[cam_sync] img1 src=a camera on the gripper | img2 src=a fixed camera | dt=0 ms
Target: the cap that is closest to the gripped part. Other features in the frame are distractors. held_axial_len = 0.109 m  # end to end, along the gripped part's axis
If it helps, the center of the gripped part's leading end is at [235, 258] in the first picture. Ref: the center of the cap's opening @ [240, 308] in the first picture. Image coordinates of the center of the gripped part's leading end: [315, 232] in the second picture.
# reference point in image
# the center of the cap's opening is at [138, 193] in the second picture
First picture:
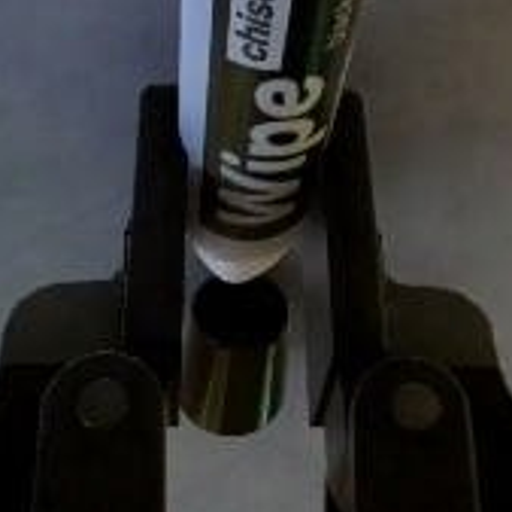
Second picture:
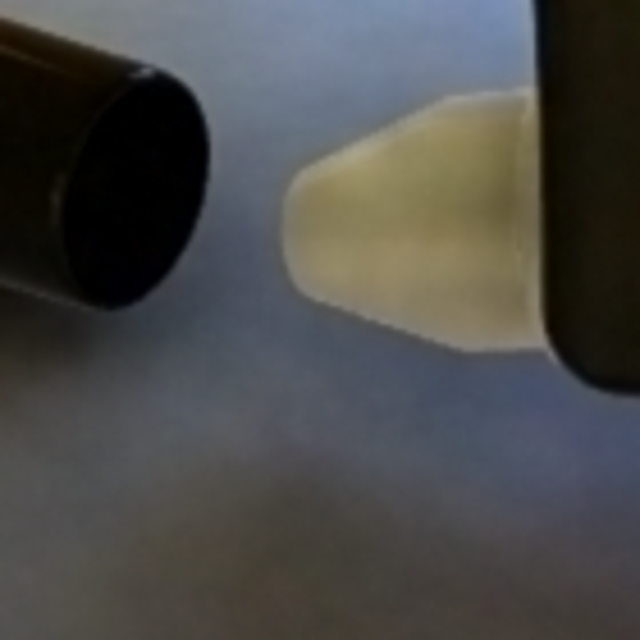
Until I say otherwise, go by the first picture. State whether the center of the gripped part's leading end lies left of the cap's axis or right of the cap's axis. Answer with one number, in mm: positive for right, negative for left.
-1.8
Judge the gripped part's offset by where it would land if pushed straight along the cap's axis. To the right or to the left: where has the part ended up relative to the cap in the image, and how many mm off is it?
To the left, 1.8 mm
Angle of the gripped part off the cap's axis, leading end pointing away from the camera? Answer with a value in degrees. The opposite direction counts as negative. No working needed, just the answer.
+17
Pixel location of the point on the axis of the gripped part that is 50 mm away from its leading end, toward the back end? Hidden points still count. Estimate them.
[261, 79]
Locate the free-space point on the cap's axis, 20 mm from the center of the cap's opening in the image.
[252, 224]
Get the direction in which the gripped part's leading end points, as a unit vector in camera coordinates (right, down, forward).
[-0.11, 0.55, 0.83]
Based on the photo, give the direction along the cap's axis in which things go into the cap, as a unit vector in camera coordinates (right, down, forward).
[-0.13, 0.77, 0.63]
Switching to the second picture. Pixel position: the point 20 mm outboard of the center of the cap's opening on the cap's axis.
[412, 275]
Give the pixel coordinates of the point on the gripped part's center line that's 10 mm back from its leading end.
[465, 223]
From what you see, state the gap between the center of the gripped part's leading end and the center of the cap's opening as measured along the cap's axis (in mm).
12.4 mm
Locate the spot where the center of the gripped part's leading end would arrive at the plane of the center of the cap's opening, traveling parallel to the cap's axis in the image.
[156, 185]
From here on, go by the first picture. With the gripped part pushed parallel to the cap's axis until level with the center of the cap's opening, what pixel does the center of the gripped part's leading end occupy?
[229, 308]
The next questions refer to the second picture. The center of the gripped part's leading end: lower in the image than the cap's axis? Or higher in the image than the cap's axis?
Higher
